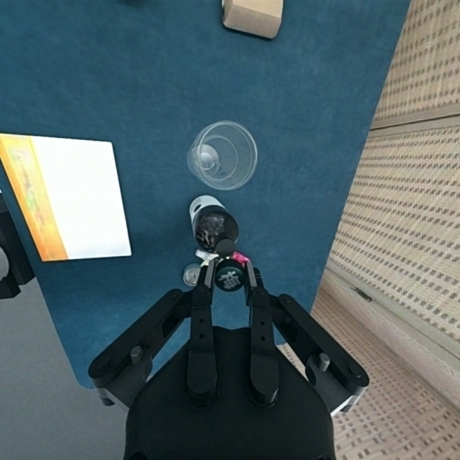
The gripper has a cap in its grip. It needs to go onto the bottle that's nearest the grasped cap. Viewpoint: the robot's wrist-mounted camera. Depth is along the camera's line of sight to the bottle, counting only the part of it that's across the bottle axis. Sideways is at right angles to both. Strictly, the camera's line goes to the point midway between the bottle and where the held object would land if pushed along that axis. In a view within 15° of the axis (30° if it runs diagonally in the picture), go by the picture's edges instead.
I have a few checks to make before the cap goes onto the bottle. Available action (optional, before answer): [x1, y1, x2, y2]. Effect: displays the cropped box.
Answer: [180, 220, 280, 320]
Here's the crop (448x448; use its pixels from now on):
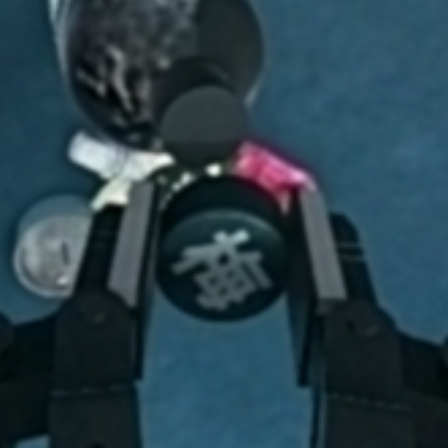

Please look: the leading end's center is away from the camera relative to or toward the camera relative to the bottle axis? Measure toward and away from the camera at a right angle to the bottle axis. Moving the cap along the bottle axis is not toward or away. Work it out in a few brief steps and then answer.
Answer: Leading end at (222, 228), bottle at (205, 128)
Gap along the axis ≈ 28.0 mm
Pushed straight on, it lands at (194, 167)
Its miss has a component of 29.7 px away from the camera
Scale that way ≈ 3.24 px/mm
Offset = 29.7 / 3.24 = 9.2 mm
=> away

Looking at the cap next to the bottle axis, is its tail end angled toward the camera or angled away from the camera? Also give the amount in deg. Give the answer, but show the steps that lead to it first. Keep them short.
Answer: Leading end at (222, 228)
10 mm back along its center line: (222, 255)
If it were straight, that would be at (234, 254)
The difference has a component of 3.7 px toward the camera
At about 3.6 px/mm, that's 3.7 / 3.6 = 1.0 mm
Its tail end leans asin(1.0 / 10) = 6° that way, so its leading end points away from the camera
=> toward, 6°

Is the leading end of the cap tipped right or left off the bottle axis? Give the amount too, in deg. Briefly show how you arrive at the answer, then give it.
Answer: Leading end at (222, 228)
10 mm back along its center line: (222, 255)
If it were straight, that would be at (234, 254)
The difference has a component of 11.0 px left
At about 4.63 px/mm, that's 11.0 / 4.63 = 2.4 mm
Its tail end leans asin(2.4 / 10) = 14° that way, so its leading end points right
=> right, 14°
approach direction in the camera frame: [-0.27, -0.36, 0.90]
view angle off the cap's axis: 35°
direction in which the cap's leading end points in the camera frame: [-0.01, -0.36, 0.93]
